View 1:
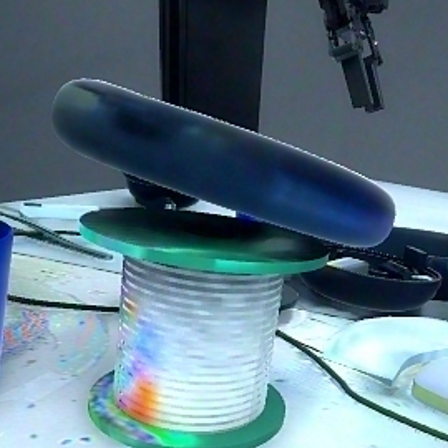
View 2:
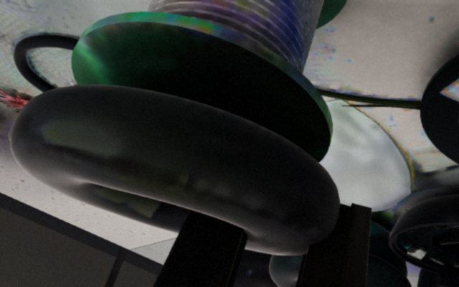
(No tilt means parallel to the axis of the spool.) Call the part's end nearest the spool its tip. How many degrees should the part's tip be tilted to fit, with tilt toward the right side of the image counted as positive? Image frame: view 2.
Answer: 4.0°
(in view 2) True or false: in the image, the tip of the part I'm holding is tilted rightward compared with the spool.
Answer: False
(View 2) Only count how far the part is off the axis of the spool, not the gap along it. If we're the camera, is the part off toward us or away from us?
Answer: away from us
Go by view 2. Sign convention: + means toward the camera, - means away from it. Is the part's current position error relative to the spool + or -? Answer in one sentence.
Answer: The error is -.
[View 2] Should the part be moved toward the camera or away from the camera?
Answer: toward the camera
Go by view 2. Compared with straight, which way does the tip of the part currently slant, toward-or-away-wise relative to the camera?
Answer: Toward the camera
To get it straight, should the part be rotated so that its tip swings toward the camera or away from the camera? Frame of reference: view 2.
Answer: Away from the camera
